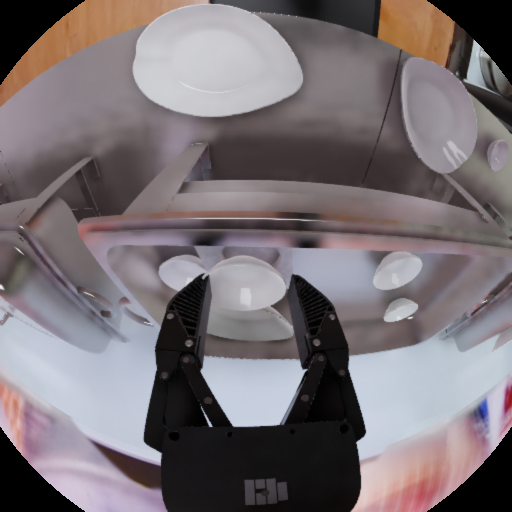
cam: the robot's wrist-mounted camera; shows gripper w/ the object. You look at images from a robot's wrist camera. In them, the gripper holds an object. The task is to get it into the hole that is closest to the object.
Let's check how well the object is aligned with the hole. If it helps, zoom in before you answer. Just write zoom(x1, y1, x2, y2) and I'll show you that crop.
zoom(170, 200, 320, 350)
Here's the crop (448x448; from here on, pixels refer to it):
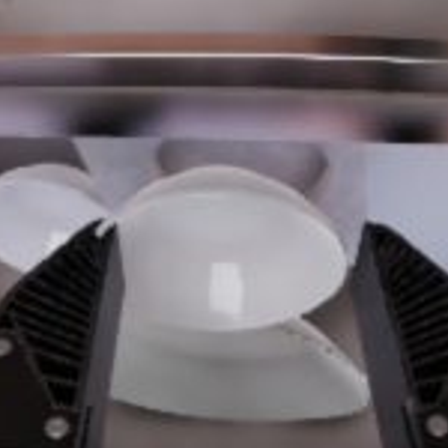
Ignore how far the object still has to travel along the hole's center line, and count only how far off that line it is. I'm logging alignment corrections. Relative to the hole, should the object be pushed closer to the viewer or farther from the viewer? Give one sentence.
It should be pushed farther from the viewer.
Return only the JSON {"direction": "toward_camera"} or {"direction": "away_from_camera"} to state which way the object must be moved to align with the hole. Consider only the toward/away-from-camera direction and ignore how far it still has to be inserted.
{"direction": "away_from_camera"}
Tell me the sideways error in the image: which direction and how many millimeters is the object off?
Left, 5.7 mm
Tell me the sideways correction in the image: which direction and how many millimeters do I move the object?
Right, 5.7 mm
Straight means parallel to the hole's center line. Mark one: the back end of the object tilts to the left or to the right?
right
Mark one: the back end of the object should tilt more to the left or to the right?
left
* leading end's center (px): (219, 204)
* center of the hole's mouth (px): (239, 180)
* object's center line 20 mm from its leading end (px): (218, 262)
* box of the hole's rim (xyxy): [149, 115, 331, 232]
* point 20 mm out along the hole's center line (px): (236, 232)
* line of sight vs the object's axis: 53°
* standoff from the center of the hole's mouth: 14.3 mm
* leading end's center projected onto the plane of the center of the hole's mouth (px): (222, 167)
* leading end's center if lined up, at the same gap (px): (237, 217)
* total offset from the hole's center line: 8.0 mm
